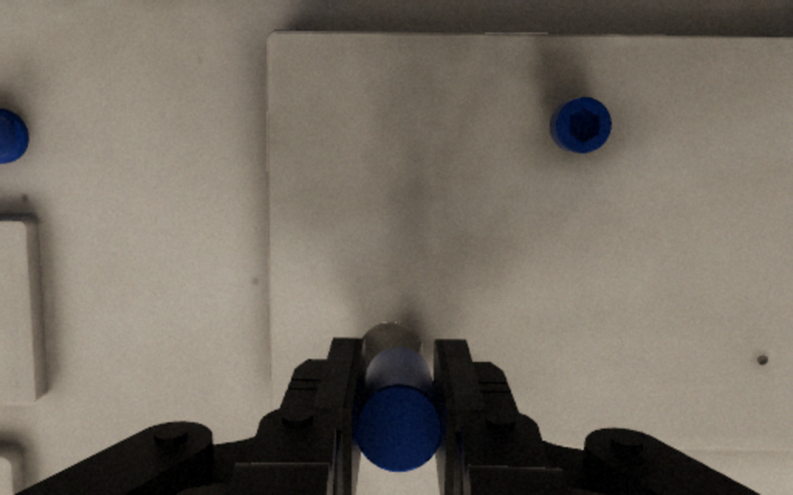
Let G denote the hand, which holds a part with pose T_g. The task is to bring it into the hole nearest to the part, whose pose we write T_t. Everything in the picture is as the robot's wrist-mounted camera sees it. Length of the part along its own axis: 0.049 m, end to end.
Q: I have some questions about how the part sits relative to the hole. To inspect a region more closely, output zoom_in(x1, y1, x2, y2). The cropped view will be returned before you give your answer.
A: zoom_in(260, 205, 550, 495)
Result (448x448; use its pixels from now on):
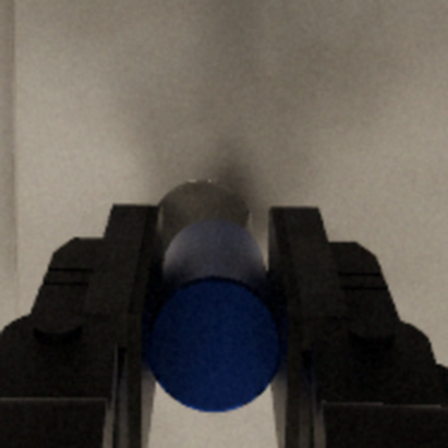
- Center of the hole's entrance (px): [201, 229]
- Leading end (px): [214, 267]
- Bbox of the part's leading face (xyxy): [164, 217, 264, 317]
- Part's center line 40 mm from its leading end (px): [214, 327]
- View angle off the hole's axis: 17°
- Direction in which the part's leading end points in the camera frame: [0.00, -0.01, 1.00]
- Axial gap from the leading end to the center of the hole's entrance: 7.8 mm
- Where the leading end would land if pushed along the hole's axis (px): [214, 252]

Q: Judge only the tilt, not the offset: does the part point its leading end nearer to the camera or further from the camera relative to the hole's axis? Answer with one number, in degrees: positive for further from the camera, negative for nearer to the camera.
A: 8

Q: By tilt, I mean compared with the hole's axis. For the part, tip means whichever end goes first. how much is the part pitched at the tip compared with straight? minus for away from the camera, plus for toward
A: -8°

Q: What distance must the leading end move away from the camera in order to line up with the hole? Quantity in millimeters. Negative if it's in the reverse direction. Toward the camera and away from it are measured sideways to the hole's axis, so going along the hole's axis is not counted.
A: -4.0

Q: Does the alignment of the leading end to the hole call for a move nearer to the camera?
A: Yes
